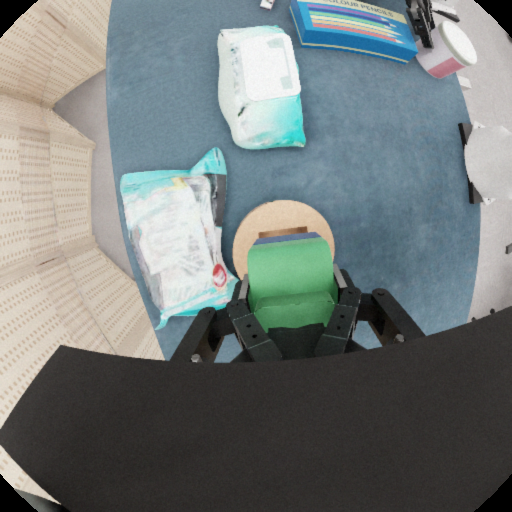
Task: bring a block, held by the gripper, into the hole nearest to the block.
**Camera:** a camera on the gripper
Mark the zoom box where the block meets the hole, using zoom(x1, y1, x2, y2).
zoom(240, 170, 380, 310)
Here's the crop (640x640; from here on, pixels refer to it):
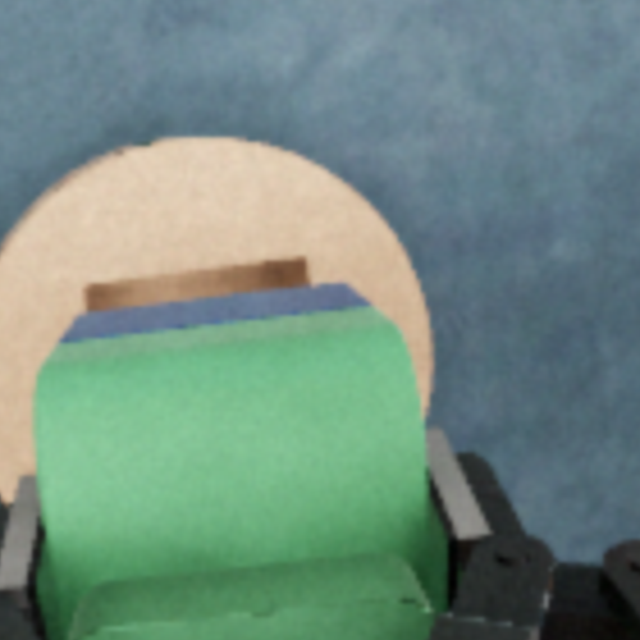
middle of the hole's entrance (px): [208, 381]
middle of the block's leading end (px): [227, 429]
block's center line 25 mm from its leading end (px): [231, 460]
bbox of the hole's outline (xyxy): [82, 256, 323, 502]
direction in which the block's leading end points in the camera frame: [0.11, -0.22, 0.97]
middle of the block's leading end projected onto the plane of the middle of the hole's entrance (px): [183, 366]

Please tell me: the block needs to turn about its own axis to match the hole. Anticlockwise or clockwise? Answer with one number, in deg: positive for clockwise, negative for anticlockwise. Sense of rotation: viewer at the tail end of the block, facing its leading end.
1

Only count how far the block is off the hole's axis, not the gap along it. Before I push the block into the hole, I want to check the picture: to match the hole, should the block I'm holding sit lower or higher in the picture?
lower

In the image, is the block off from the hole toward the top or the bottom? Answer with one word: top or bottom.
top

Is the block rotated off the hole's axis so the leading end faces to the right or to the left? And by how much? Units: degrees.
right, 9 degrees
